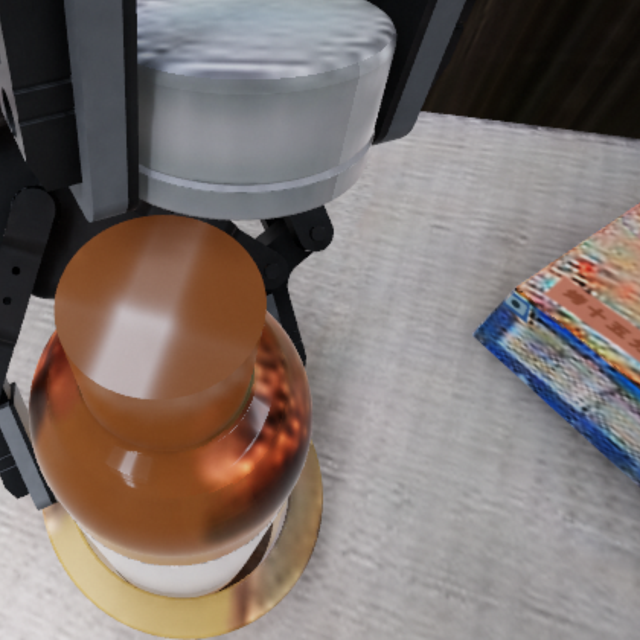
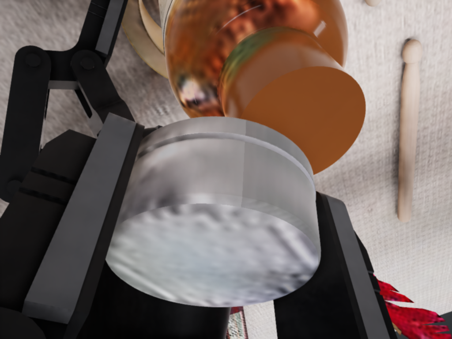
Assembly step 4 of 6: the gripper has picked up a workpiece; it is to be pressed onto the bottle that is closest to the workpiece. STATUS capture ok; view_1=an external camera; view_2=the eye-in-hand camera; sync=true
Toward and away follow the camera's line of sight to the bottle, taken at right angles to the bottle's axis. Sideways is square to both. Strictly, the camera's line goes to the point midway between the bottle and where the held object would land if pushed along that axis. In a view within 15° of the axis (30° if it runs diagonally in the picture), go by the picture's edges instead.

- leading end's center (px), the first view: (228, 144)
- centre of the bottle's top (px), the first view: (157, 297)
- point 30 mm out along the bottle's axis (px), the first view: (139, 167)
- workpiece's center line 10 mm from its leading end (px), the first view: (234, 83)
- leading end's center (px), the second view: (218, 188)
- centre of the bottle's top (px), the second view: (301, 131)
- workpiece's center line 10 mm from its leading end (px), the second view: (216, 227)
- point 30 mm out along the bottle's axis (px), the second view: (361, 220)
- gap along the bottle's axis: 12 mm
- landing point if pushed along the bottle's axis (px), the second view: (209, 154)
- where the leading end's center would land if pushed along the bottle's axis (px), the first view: (226, 196)
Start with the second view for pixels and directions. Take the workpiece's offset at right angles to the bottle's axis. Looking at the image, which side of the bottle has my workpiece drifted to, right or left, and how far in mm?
Left, 23 mm
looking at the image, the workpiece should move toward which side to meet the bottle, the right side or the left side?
the right side
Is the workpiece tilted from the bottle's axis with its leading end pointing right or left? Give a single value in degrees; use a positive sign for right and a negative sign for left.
15
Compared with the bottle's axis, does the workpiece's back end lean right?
no
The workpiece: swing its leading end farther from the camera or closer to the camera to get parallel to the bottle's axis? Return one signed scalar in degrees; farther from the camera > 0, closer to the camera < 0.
1
